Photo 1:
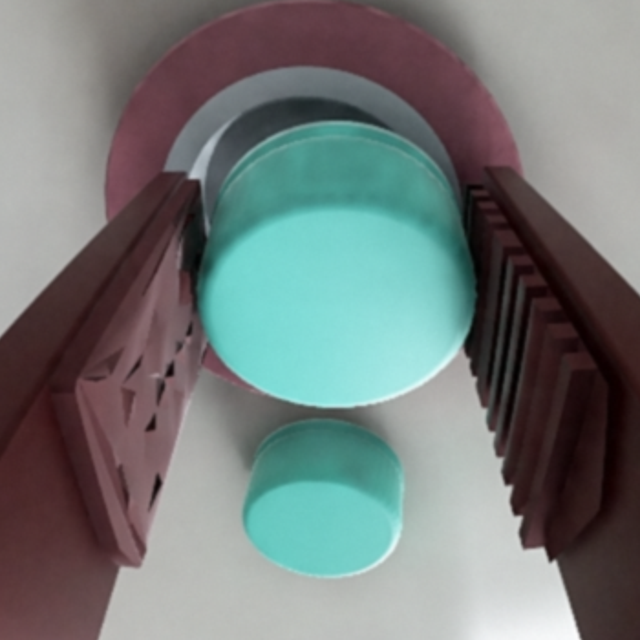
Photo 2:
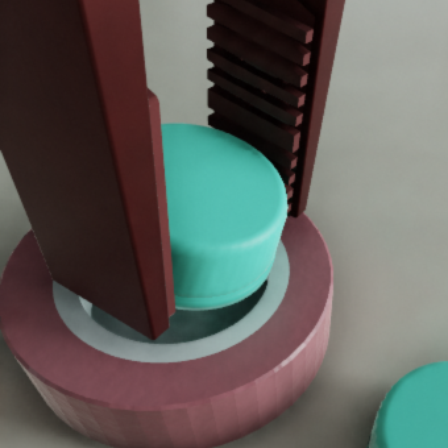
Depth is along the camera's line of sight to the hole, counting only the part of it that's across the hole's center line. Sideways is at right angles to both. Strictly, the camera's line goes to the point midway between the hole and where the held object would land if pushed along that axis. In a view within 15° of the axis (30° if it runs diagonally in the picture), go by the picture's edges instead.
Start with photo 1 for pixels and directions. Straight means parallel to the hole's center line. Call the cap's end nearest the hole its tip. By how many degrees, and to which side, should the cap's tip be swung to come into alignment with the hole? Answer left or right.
9 degrees, right

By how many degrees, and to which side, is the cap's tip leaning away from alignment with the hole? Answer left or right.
9 degrees, left

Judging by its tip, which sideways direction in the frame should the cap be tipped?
Right

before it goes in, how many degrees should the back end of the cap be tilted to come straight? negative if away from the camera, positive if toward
+11°

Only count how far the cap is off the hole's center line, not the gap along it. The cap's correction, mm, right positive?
-4.4 mm

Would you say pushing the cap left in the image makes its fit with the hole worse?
No
